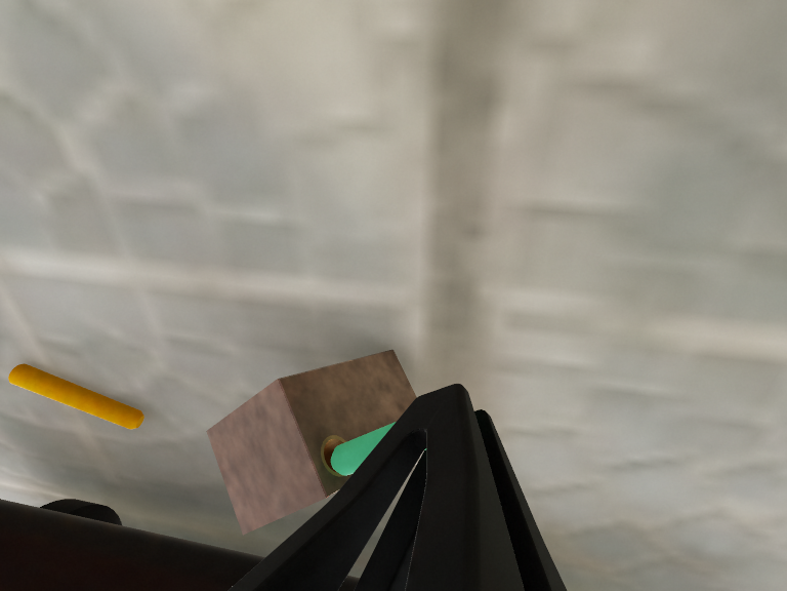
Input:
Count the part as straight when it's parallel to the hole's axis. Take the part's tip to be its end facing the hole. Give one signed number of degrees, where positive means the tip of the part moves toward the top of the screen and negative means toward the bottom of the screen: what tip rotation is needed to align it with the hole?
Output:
-5

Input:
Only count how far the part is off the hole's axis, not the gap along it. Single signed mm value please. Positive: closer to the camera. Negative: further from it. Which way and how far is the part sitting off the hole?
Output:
2.1

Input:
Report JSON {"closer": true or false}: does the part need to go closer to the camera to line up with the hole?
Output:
{"closer": false}

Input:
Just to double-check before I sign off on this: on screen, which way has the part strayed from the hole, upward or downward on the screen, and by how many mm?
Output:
Downward, 1.7 mm

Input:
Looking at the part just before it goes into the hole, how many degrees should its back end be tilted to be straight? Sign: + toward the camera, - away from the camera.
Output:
+4°
